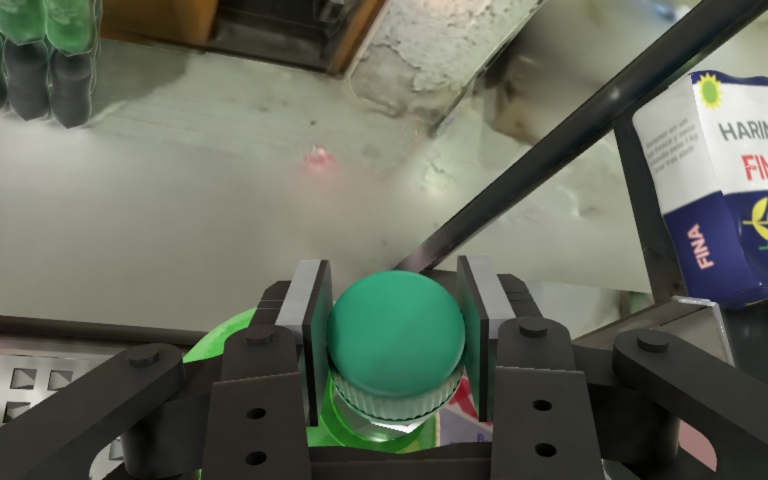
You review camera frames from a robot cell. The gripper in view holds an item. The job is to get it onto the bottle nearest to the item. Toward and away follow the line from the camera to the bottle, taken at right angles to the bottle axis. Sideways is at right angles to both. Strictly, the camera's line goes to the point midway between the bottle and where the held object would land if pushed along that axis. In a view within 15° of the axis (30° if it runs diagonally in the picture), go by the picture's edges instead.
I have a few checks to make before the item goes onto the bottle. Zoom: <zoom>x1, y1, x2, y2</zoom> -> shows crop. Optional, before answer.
<zoom>250, 230, 500, 480</zoom>
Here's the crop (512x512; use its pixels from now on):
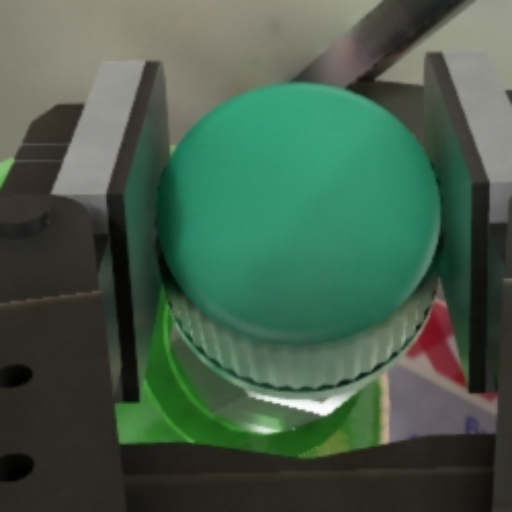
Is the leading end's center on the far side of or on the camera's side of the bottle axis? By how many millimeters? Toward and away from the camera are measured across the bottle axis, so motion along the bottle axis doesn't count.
camera's side, 4 mm
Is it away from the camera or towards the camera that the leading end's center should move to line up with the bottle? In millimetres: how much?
away, 4 mm
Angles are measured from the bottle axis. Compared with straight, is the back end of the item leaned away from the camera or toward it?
Toward the camera
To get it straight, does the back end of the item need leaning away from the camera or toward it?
Away from the camera
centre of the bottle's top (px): (301,307)
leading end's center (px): (300,263)
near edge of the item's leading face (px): (187,345)
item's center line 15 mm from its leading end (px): (298,209)
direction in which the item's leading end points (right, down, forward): [0.03, 0.53, 0.85]
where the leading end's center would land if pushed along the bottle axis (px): (259,288)
